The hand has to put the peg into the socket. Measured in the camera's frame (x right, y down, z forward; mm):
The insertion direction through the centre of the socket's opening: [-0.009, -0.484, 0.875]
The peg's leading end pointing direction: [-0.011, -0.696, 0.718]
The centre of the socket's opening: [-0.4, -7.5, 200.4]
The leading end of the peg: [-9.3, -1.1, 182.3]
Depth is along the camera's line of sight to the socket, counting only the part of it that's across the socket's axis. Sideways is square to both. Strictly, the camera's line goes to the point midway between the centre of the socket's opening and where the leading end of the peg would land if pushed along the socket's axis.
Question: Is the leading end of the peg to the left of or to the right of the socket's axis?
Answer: left
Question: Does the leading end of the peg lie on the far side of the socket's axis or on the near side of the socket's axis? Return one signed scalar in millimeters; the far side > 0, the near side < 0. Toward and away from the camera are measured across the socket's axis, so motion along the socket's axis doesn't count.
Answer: -2.8
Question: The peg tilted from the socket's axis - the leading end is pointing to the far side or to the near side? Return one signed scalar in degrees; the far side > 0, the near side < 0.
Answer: -15
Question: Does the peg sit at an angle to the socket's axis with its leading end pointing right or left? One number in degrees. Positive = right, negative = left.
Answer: -1
